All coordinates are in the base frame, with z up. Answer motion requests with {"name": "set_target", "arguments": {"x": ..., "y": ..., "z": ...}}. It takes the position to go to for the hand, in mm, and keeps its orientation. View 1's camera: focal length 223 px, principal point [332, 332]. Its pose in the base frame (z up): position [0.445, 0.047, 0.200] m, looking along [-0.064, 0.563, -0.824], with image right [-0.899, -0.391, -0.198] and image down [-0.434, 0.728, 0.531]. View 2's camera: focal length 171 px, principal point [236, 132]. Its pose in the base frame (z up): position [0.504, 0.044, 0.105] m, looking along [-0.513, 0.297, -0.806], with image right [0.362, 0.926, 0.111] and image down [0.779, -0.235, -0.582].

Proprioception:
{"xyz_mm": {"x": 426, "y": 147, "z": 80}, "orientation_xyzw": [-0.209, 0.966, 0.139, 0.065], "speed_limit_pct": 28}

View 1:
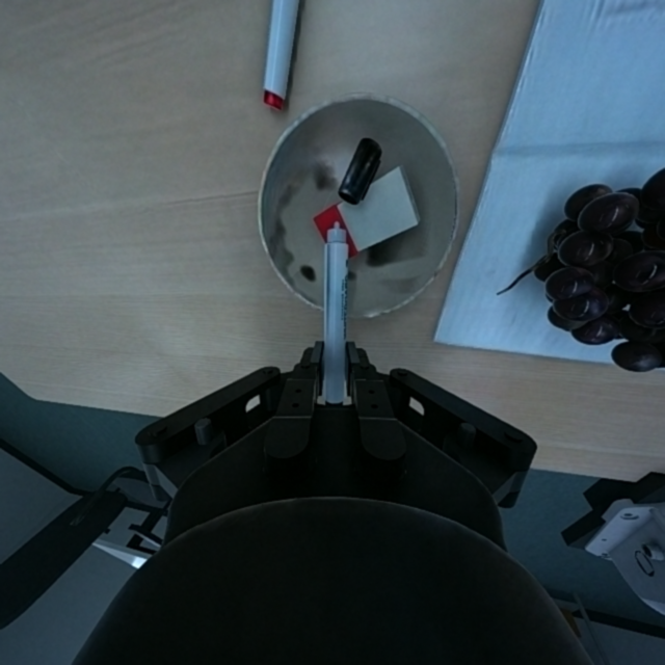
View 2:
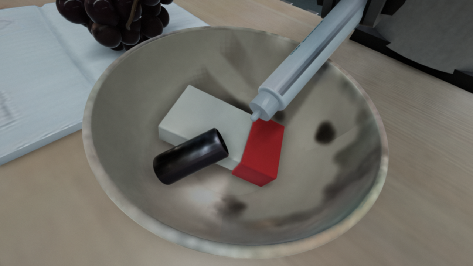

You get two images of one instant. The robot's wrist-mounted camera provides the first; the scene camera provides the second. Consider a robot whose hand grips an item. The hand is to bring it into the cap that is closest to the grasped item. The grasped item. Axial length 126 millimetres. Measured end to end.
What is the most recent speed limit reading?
28%
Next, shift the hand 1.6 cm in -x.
{"name": "set_target", "arguments": {"x": 410, "y": 147, "z": 80}}
